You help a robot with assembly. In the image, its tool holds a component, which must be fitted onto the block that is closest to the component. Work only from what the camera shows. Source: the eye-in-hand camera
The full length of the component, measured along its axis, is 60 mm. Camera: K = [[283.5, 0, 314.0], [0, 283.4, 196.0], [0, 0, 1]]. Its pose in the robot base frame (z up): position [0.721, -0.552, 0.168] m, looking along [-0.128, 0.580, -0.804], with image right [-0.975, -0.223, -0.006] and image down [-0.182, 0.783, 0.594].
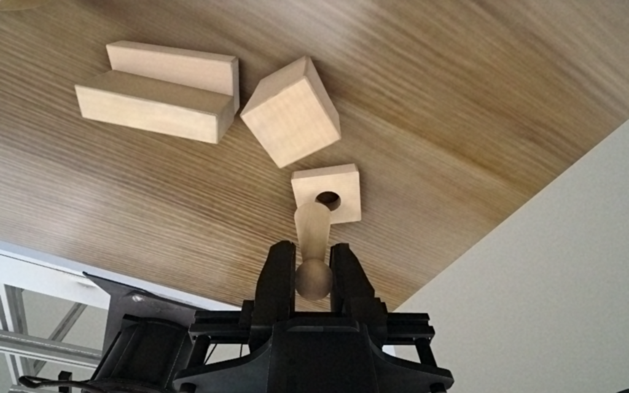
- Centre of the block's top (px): x=328, y=201
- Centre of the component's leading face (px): x=312, y=216
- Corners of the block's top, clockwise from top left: x=290, y=179, x=358, y=170, x=362, y=221, x=301, y=227
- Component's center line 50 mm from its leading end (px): x=313, y=279
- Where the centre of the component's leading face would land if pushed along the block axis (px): x=313, y=201
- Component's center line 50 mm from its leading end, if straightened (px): x=311, y=280
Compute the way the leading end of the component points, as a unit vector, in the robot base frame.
[0.02, 0.01, -1.00]
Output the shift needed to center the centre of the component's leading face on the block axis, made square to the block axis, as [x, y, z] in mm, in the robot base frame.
[-10.3, -2.5, 0.0]
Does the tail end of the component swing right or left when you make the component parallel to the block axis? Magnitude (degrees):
Left, 1.0 deg
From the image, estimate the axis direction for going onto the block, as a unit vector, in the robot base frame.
[0.00, 0.00, -1.00]
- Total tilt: 1.1 deg
